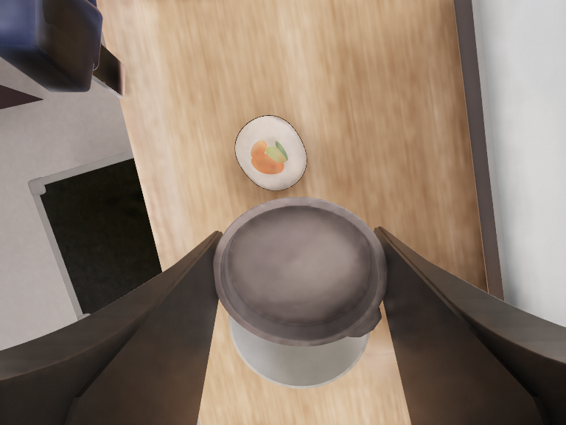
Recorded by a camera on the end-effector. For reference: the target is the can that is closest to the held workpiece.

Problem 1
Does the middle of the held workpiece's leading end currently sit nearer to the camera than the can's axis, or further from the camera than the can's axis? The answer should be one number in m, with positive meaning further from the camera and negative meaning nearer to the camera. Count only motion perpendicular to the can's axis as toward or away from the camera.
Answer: -0.0289
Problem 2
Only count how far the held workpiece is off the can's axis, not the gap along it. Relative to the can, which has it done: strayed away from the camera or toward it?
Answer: toward
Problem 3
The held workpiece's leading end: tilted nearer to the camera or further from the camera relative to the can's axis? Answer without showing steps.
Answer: nearer
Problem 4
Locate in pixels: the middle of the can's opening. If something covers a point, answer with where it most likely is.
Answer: [298, 322]
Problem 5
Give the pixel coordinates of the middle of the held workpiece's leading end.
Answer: [299, 265]
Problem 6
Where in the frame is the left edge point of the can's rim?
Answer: [230, 319]
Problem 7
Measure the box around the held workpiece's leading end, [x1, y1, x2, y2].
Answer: [227, 197, 373, 322]
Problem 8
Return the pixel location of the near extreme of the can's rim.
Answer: [300, 256]
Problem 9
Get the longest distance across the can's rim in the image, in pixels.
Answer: 136 px
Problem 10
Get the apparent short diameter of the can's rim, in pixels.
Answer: 128 px
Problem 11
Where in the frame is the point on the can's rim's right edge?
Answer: [368, 326]
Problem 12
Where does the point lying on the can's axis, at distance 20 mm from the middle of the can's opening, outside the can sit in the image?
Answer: [297, 346]
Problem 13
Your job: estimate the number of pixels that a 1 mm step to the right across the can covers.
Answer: 2.3
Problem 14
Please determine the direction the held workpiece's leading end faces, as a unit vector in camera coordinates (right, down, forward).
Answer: [0.07, -0.39, 0.92]
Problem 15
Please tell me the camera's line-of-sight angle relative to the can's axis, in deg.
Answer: 26°
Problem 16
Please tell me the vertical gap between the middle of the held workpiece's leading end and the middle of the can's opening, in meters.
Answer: 0.0084 m
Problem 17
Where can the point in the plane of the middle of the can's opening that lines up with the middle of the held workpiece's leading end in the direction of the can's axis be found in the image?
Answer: [299, 259]
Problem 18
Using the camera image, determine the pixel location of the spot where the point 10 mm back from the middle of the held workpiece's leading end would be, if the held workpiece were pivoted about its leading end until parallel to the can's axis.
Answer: [299, 272]
